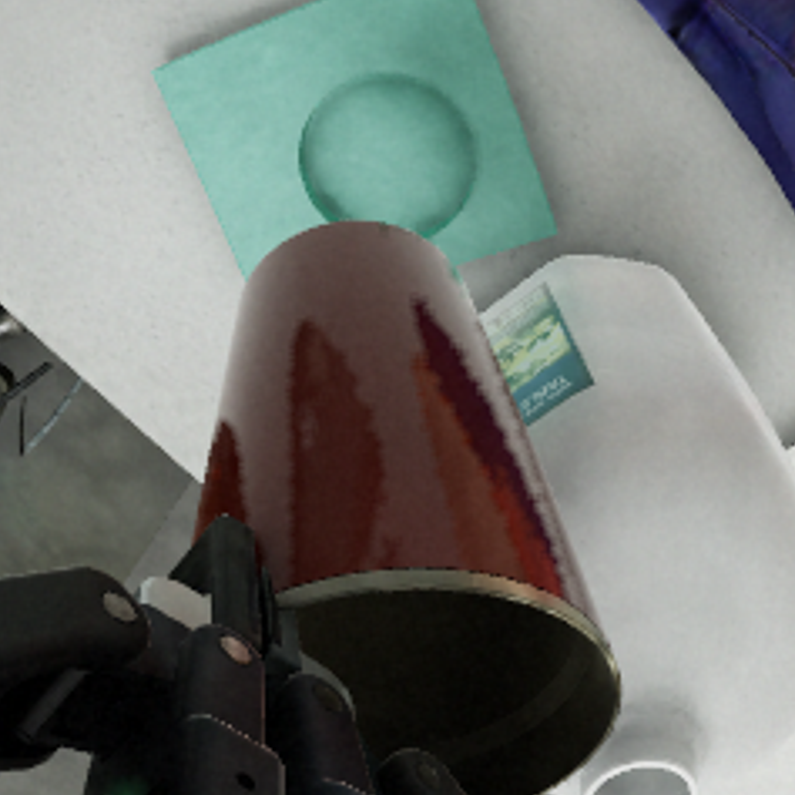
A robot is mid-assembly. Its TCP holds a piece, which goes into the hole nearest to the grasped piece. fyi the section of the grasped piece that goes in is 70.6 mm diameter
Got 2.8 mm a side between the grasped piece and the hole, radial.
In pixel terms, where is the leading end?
[353, 321]
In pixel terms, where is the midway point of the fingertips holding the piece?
[220, 571]
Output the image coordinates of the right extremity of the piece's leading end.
[467, 320]
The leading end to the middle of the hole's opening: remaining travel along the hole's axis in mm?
Hard to tell when looking along the axis: about 114 to 157 mm. A side view would help.
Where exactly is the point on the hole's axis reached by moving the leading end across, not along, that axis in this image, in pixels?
[345, 250]
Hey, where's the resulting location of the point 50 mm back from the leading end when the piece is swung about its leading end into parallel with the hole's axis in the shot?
[329, 389]
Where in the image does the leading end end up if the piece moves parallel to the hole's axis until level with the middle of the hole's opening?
[392, 209]
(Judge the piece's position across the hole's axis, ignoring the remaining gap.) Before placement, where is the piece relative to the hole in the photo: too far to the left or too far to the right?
It's too far to the right.
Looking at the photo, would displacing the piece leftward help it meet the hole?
Yes
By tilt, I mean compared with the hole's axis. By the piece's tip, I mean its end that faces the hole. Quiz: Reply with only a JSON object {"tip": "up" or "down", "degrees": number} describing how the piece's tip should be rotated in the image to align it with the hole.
{"tip": "down", "degrees": 12}
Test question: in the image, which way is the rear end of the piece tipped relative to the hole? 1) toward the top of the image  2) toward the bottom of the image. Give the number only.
2
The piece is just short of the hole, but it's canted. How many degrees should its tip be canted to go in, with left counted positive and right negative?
-11°
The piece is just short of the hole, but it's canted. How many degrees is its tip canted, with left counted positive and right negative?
+11°
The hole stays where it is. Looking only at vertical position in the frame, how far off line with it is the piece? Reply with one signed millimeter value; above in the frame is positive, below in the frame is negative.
-21 mm
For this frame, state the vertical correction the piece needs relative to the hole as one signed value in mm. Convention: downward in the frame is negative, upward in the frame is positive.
+21 mm
